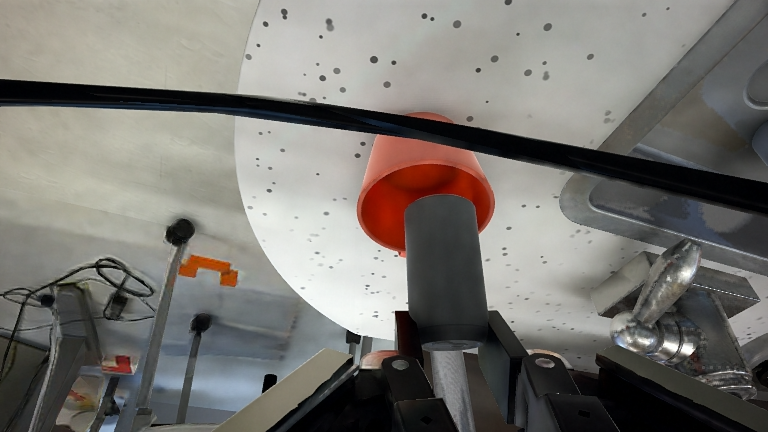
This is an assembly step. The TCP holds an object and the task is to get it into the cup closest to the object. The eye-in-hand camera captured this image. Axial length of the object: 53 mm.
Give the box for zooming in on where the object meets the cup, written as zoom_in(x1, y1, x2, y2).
zoom_in(290, 40, 620, 370)
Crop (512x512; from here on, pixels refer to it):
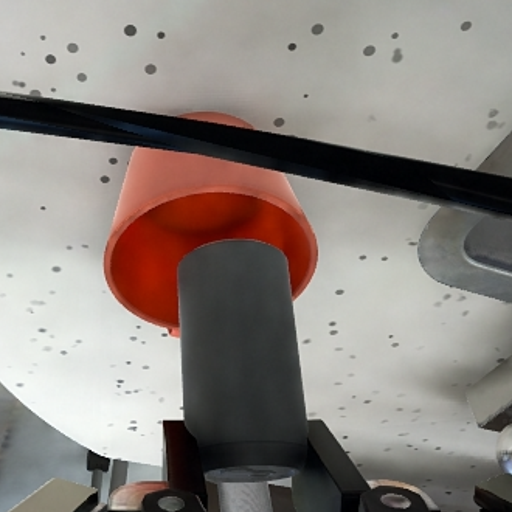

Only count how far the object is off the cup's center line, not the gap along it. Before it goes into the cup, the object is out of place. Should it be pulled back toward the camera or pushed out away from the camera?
Pushed out

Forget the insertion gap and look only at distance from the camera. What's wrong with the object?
Too close to the camera.

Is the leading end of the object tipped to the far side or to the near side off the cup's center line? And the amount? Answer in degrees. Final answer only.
near side, 16 deg

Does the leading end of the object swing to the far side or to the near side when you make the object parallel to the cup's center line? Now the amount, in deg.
far side, 16 deg

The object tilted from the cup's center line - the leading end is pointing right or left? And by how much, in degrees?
right, 2 deg

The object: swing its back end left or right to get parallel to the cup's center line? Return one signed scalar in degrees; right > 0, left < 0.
2

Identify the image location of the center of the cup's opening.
[210, 268]

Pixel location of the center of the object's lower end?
[231, 260]

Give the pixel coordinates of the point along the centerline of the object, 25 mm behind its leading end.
[239, 353]

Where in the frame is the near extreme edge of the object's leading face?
[228, 235]

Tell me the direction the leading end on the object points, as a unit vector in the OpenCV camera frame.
[-0.02, -0.90, 0.43]

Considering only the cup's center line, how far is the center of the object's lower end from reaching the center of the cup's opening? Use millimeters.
4.9 mm

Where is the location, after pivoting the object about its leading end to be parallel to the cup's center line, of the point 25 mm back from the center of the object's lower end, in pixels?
[241, 339]

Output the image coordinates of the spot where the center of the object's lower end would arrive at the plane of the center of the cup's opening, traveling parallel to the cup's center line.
[229, 246]
